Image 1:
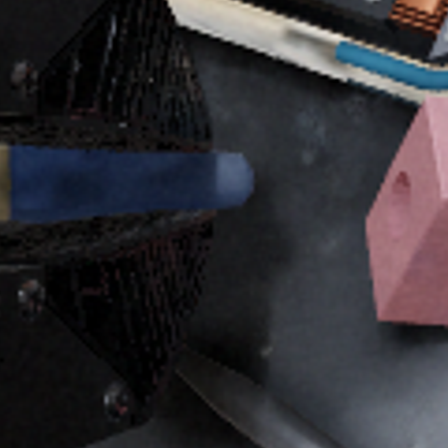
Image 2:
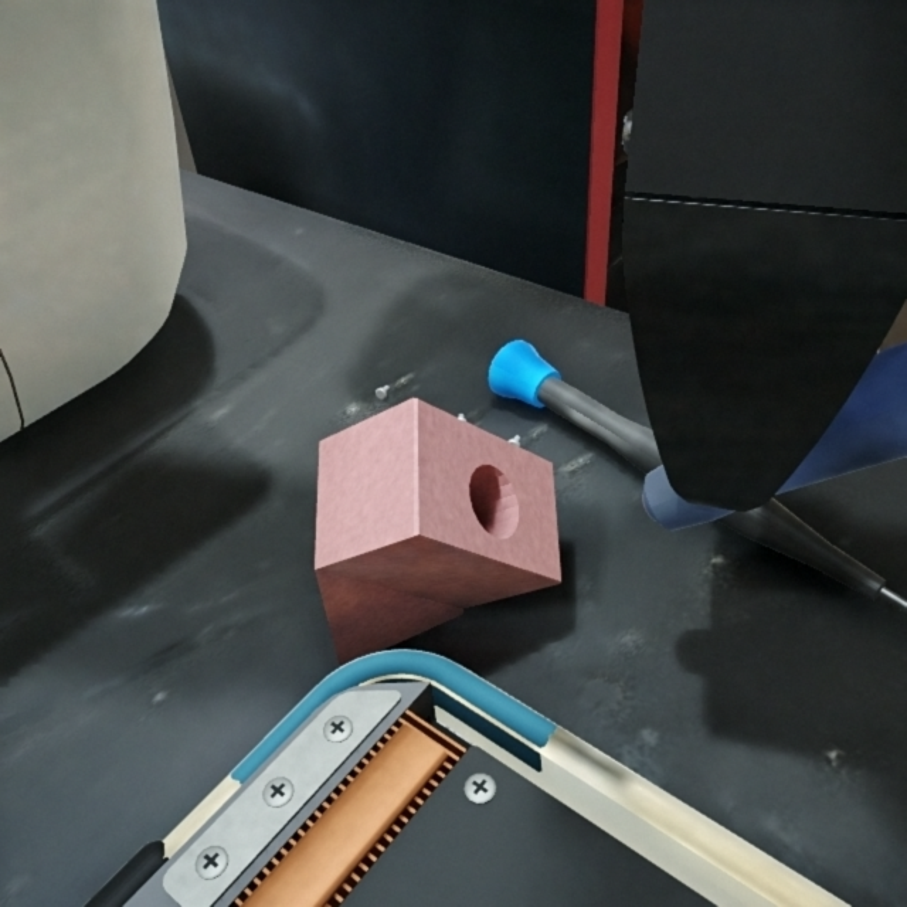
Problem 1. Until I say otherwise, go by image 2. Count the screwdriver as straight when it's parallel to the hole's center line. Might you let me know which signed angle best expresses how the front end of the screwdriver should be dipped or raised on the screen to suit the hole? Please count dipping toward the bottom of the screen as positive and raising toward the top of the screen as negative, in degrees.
-5°

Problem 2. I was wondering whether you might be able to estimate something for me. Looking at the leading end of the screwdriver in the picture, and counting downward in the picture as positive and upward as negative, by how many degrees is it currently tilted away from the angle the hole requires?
+5°

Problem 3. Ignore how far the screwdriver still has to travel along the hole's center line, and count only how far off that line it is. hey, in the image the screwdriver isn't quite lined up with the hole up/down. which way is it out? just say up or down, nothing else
down

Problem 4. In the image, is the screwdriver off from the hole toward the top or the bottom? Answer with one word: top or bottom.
bottom

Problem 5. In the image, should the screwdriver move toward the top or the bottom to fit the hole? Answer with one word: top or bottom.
top

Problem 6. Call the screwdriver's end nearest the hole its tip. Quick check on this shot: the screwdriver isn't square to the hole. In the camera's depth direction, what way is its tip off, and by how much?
Toward the camera, 5°

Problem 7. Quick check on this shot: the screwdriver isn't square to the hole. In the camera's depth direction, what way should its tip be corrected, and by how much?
Away from the camera, 5°

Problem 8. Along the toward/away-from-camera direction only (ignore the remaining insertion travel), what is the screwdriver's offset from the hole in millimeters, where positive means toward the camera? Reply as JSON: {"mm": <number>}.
{"mm": -1.7}

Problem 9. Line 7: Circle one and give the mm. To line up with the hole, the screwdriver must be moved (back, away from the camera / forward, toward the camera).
Forward, toward the camera, 1.7 mm
